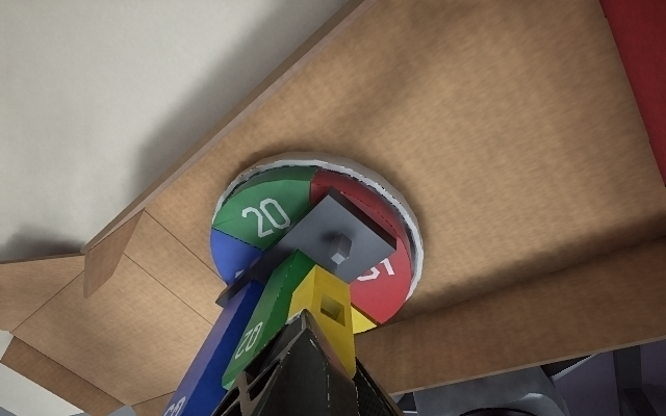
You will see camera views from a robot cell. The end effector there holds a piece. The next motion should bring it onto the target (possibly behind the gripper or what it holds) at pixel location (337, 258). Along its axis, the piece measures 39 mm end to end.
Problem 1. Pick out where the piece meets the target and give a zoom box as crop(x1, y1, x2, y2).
crop(250, 200, 410, 360)
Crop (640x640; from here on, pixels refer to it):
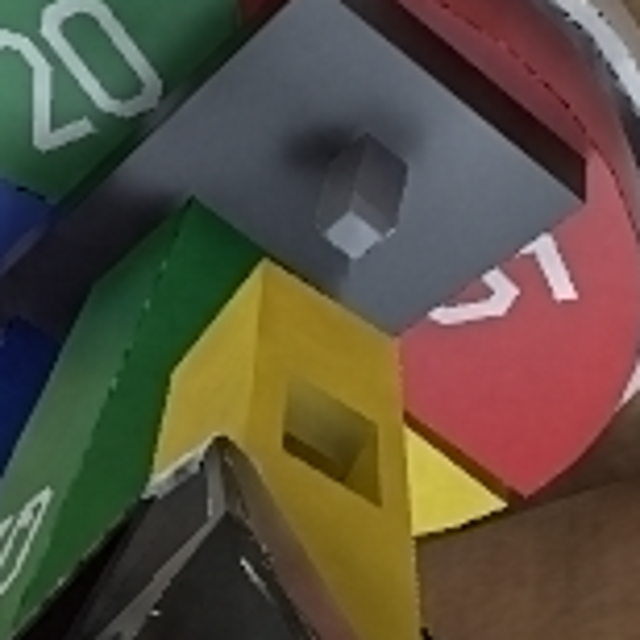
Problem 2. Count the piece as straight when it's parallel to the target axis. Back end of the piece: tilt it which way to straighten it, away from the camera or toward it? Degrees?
Away from the camera, 15.4°
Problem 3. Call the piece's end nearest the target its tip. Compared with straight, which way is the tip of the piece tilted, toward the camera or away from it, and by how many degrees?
Away from the camera, 15.4°
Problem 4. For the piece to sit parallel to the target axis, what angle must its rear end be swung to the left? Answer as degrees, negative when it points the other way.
7.0
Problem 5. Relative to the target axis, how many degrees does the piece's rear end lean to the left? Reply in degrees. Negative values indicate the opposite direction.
-7.0
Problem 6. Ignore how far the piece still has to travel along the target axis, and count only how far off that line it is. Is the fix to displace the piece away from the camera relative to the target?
Yes
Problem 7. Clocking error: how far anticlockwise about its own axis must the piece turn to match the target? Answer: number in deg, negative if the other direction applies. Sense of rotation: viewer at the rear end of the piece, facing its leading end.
-5.4
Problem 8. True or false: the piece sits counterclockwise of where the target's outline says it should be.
True.
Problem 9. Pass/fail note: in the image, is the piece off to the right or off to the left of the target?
Off to the left
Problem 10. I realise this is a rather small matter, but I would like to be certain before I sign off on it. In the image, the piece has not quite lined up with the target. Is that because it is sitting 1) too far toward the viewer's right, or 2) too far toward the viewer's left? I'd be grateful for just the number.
2
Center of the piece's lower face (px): [285, 357]
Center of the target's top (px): [351, 236]
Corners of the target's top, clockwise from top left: [313, 234], [348, 206], [390, 238], [354, 266]
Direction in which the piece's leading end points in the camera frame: [0.00, -0.33, 0.94]
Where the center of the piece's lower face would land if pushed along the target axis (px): [334, 181]
